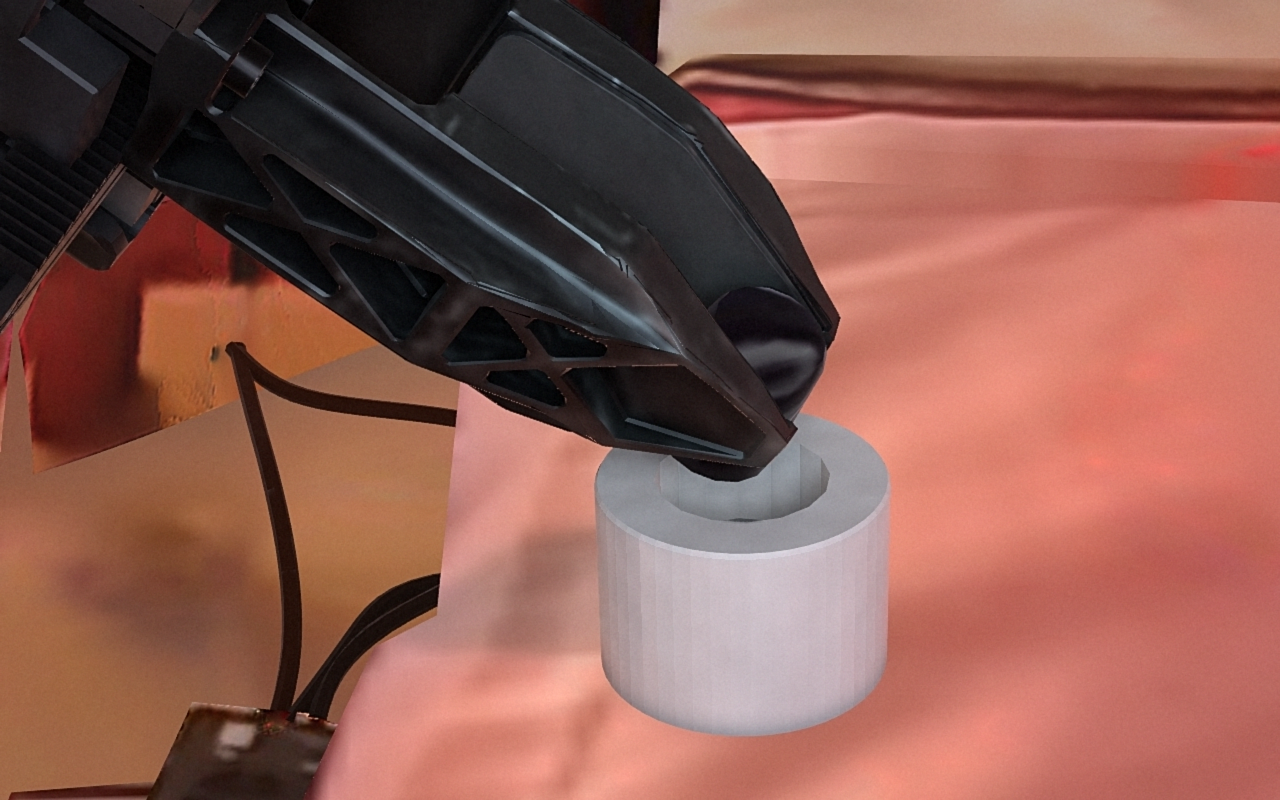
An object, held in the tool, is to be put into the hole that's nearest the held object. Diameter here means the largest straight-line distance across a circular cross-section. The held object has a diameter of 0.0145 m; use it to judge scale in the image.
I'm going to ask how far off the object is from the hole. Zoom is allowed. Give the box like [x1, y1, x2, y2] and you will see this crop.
[490, 100, 930, 540]
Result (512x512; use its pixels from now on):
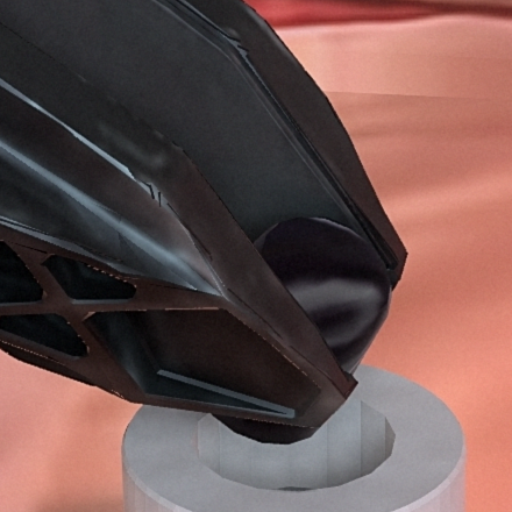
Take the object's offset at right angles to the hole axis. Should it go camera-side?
Yes.
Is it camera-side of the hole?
No.
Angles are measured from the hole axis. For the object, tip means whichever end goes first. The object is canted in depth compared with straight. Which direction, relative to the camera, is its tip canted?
Away from the camera
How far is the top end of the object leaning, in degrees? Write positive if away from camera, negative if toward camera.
-20°
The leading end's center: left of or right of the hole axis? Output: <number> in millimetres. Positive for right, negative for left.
-3.2
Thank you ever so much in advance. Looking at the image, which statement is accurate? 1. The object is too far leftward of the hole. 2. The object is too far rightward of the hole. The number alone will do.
1
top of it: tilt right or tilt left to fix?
left
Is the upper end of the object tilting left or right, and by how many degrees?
Right, 21 degrees
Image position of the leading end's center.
(260, 386)
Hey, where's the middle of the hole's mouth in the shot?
(293, 438)
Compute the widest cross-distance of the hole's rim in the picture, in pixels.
201
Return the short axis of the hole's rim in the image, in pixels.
101
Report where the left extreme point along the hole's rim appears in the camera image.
(190, 439)
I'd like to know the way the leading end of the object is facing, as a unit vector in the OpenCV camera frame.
[-0.32, 0.62, 0.71]
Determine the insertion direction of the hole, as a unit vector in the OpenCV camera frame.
[0.03, 0.88, 0.48]
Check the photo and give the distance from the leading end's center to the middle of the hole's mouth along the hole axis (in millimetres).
5.5
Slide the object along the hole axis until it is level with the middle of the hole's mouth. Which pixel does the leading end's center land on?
(261, 433)
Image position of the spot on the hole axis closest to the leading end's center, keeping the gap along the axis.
(292, 391)
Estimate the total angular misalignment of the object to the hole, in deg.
28
